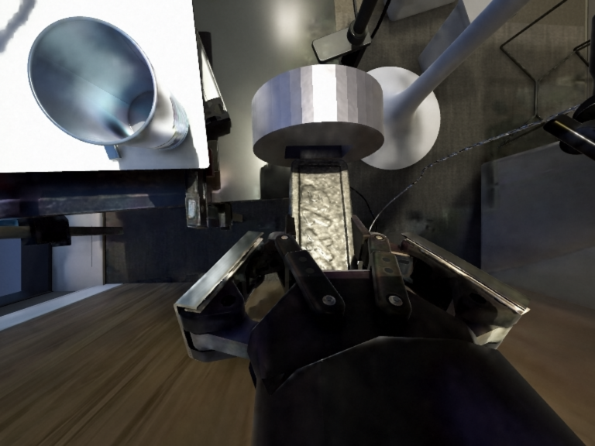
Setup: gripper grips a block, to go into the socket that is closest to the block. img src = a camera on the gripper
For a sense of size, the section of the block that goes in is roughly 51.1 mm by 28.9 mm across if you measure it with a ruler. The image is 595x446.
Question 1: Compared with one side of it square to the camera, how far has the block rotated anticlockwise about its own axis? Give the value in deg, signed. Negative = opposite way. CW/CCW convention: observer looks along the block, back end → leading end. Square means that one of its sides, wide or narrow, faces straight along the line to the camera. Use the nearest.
-10
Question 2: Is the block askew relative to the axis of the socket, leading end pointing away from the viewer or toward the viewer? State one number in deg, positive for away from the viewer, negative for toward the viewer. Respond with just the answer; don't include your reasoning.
19
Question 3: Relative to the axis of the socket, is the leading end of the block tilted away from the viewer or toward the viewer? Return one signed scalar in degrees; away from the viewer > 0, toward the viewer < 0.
19
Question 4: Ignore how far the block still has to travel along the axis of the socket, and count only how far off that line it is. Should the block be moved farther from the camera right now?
No
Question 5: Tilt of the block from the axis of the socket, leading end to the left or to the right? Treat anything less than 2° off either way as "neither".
neither
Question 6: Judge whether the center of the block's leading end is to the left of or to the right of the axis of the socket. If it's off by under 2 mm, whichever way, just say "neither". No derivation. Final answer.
neither
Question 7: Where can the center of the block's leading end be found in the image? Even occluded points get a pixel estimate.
(316,166)
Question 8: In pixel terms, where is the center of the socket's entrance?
(316,152)
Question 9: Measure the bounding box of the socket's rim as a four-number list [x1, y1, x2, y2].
[284, 145, 354, 158]
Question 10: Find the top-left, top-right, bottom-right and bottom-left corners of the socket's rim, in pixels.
(284,145), (354,145), (342,157), (284,158)
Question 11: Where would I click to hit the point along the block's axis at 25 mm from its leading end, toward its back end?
(318,190)
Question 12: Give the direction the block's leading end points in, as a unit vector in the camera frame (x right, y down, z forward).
[-0.01, -0.95, 0.30]
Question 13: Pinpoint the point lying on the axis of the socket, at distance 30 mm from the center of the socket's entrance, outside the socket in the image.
(317,187)
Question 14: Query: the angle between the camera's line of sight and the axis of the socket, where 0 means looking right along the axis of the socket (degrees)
72
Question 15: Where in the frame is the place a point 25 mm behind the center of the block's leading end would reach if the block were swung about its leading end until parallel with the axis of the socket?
(317,193)
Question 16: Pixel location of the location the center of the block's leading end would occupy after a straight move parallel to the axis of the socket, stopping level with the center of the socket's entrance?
(316,158)
